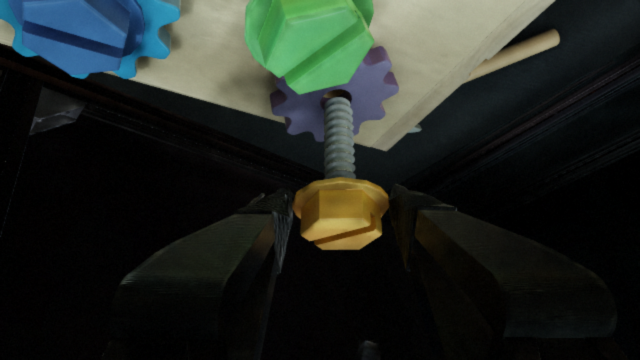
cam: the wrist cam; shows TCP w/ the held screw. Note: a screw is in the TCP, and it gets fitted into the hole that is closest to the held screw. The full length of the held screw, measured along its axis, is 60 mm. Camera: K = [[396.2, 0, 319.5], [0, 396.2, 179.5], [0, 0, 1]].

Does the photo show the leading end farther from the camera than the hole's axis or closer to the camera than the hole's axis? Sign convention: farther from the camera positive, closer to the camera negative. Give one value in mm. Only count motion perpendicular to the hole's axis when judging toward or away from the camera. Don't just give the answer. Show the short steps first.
Leading end at (337, 105), hole at (336, 101)
Gap along the axis ≈ 1.8 mm
Pushed straight in, it lands at (336, 102)
Its miss has a component of 0.8 px farther from the camera
Scale that way ≈ 1.63 px/mm
Offset = 0.8 / 1.63 = 0.5 mm
So: 0.5

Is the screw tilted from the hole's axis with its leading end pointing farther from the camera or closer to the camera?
farther

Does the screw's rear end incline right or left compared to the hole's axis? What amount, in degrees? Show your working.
Leading end at (337, 105)
50 mm back along its center line: (339, 210)
If it were straight, that would be at (366, 209)
The difference has a component of 25.9 px left
At about 2.87 px/mm, that's 25.9 / 2.87 = 9.0 mm
Its rear end leans asin(9.0 / 50) = 10° that way, so its leading end points right
So: left, 10°

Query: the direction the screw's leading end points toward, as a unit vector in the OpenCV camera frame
[0.01, -0.84, 0.55]
